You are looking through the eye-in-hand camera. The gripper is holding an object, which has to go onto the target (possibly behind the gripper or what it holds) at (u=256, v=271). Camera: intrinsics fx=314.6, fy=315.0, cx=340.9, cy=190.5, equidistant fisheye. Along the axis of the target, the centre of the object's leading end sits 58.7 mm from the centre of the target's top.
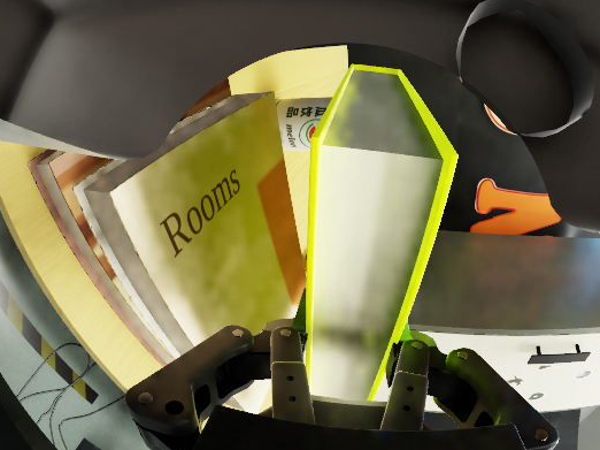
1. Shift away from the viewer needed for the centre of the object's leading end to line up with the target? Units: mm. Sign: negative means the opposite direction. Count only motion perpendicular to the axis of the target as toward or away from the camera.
10
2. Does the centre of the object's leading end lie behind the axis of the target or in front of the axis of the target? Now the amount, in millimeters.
10 mm in front
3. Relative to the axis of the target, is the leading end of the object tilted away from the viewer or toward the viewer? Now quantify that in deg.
13° toward
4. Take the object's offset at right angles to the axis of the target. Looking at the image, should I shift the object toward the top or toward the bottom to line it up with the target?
Shift it toward the bottom of the image.
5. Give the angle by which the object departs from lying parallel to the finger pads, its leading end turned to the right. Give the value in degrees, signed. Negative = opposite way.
-90
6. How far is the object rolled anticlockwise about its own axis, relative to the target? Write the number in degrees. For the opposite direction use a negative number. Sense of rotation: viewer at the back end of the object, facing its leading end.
-1
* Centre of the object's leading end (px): x=326, y=258
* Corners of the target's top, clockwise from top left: x=109, y=192, x=274, y=90, x=310, y=295, x=254, y=421
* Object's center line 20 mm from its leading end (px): x=355, y=261
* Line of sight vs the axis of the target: 62°
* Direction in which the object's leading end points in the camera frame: [-0.99, -0.12, 0.04]
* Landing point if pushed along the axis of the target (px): x=253, y=247
